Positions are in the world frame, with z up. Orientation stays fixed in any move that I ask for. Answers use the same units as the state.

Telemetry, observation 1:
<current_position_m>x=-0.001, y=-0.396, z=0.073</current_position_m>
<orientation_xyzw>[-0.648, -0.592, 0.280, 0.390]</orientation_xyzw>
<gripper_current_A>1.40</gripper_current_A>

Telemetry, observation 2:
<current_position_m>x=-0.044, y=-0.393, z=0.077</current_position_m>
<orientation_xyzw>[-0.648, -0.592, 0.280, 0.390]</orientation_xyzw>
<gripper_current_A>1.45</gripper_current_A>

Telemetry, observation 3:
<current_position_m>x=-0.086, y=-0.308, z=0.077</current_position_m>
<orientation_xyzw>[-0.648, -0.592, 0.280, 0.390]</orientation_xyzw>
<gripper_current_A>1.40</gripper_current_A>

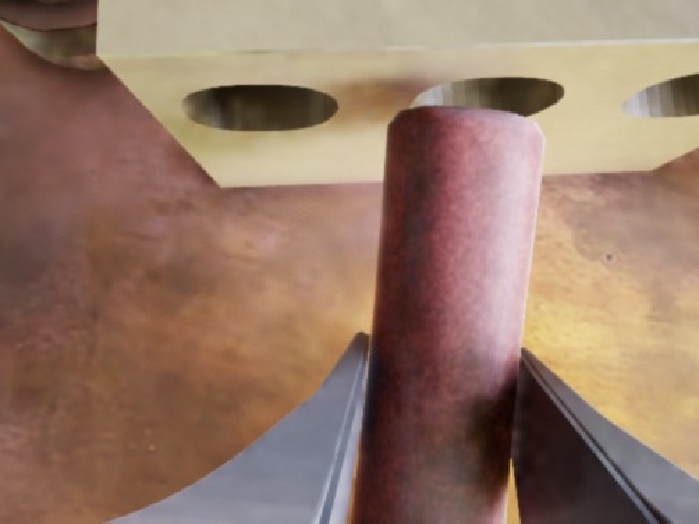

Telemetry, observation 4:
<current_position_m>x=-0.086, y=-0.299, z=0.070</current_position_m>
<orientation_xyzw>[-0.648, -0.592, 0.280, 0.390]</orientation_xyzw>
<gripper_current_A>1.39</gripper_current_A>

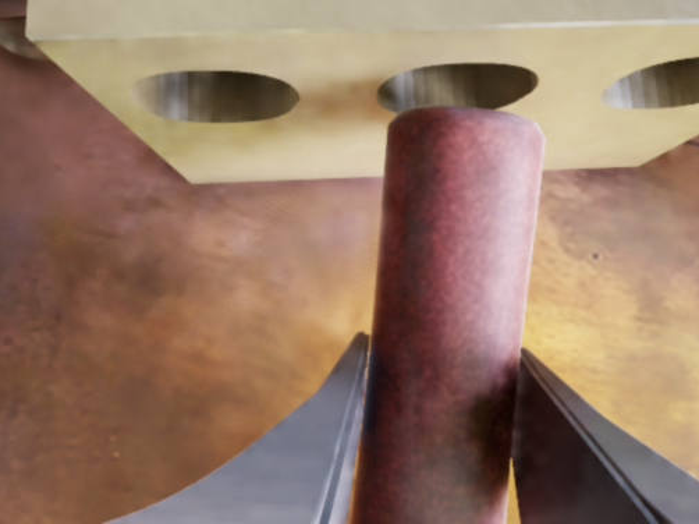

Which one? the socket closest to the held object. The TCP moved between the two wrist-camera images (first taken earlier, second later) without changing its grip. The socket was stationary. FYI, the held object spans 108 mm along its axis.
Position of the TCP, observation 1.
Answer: x=-0.001, y=-0.396, z=0.073
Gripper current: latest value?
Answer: 1.39 A
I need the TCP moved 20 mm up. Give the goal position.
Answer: x=-0.086, y=-0.299, z=0.090
